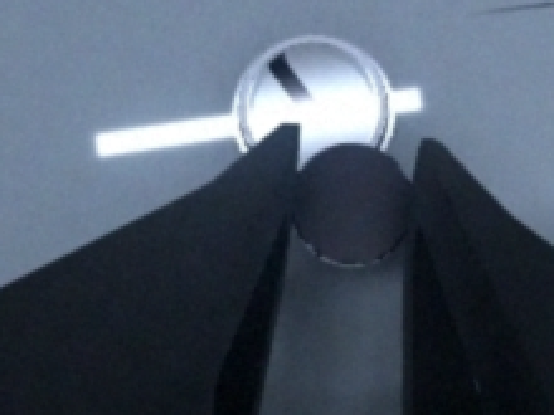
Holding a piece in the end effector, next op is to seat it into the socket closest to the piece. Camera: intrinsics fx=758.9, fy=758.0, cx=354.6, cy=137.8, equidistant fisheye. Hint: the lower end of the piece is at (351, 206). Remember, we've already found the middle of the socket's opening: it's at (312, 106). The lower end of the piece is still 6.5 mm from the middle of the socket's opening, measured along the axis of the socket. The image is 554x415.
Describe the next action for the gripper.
Tilt the piece's top 10° toward the bottom of the picture, pivoting on its lower end. Move the piece 7 mm to the left and 18 mm toward the top of the picture. Then slide it straight in.
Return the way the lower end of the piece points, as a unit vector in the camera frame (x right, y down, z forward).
[-0.06, 0.29, 0.96]
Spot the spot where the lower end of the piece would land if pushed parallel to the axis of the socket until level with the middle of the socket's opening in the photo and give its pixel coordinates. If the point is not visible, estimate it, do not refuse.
(350, 207)
